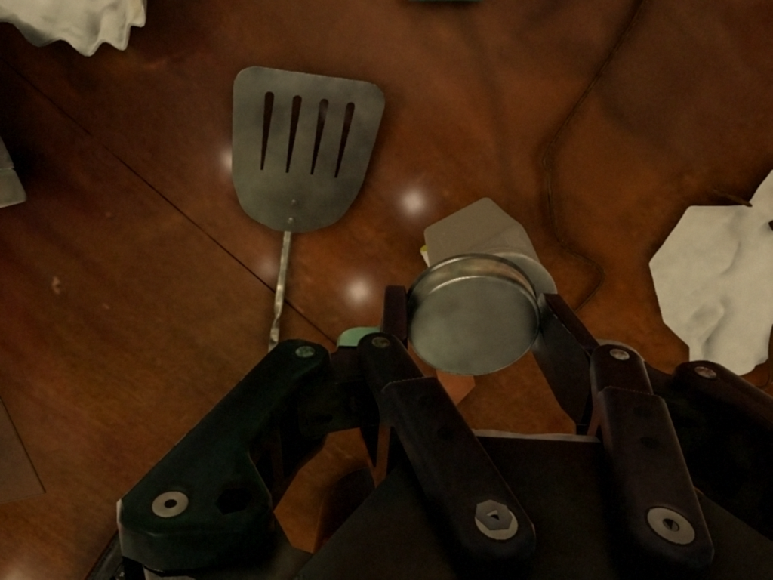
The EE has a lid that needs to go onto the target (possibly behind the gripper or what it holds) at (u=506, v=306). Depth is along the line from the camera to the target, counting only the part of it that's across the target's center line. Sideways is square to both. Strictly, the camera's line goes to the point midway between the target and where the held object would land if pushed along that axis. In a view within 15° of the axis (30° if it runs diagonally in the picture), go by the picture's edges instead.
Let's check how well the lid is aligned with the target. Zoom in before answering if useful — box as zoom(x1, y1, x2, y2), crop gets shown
zoom(290, 150, 620, 480)
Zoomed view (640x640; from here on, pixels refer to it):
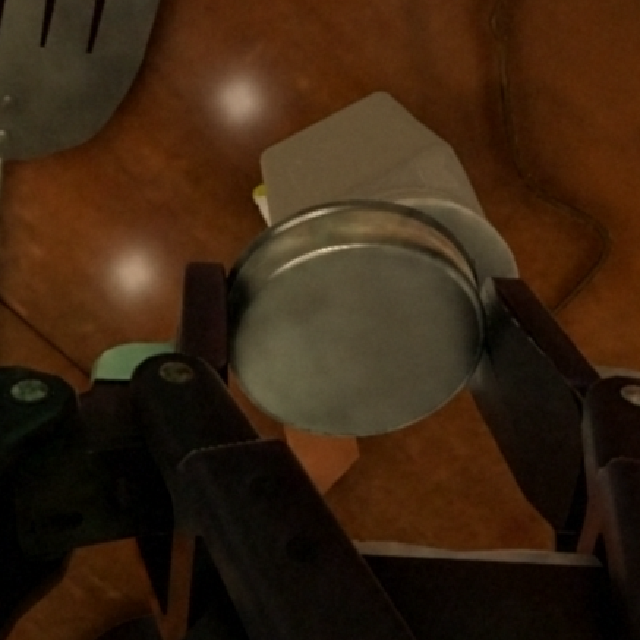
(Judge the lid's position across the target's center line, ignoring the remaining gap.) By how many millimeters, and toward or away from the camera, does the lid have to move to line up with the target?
13 mm away from the camera.
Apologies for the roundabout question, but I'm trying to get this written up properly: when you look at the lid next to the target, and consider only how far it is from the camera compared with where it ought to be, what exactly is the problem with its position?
It's too close to the camera
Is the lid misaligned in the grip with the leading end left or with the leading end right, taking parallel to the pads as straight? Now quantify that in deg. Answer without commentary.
0 degrees
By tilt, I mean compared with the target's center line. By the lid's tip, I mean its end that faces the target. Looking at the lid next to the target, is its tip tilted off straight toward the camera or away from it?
Its tip is tilted off toward the camera.
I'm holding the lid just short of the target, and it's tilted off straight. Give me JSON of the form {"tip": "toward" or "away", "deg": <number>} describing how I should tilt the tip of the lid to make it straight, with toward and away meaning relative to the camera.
{"tip": "away", "deg": 16}
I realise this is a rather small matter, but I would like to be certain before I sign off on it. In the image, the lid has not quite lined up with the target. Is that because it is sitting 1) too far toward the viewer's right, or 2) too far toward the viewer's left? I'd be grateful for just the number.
2
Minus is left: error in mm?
-12 mm
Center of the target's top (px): (419, 302)
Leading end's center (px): (348, 306)
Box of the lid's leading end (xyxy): [221, 197, 478, 398]
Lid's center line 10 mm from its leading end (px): (355, 343)
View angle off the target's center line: 23 degrees
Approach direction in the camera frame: [0.02, -0.31, 0.95]
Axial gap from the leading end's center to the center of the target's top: 17 mm
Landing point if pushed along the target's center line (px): (335, 275)
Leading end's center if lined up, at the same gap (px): (439, 335)
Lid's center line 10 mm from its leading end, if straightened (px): (356, 327)
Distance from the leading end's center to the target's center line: 17 mm
